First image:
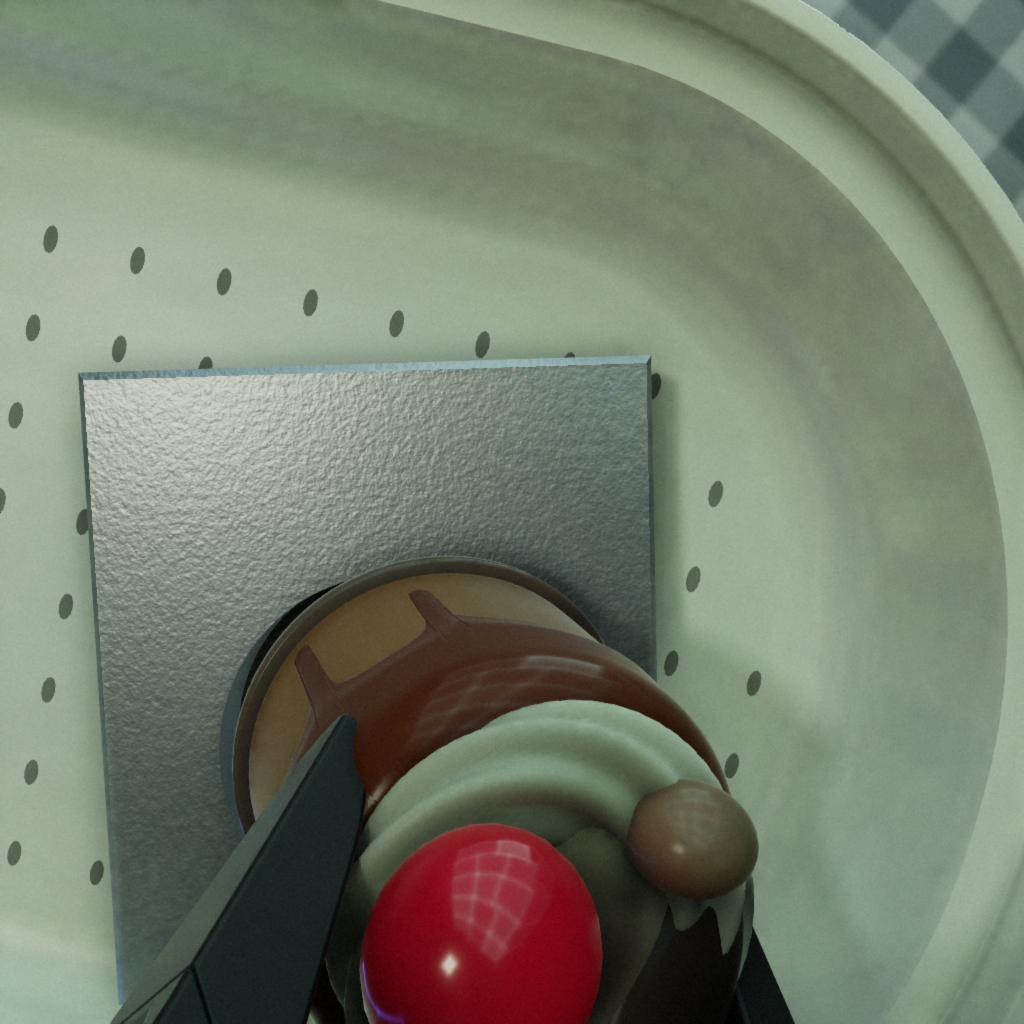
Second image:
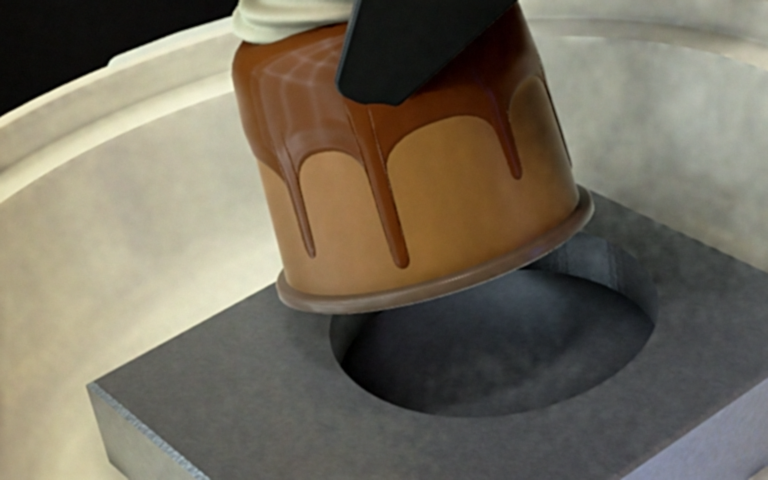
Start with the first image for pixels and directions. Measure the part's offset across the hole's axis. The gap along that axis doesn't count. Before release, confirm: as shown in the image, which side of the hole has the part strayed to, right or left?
Right
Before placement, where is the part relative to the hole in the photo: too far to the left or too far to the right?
It's too far to the right.
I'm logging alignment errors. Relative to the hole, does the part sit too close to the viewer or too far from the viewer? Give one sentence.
It sits too close to the viewer.
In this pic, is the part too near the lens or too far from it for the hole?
Too near
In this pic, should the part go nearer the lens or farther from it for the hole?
Farther
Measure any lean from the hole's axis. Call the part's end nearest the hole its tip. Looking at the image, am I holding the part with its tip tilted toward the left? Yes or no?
Yes
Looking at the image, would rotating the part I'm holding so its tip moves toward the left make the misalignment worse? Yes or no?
Yes
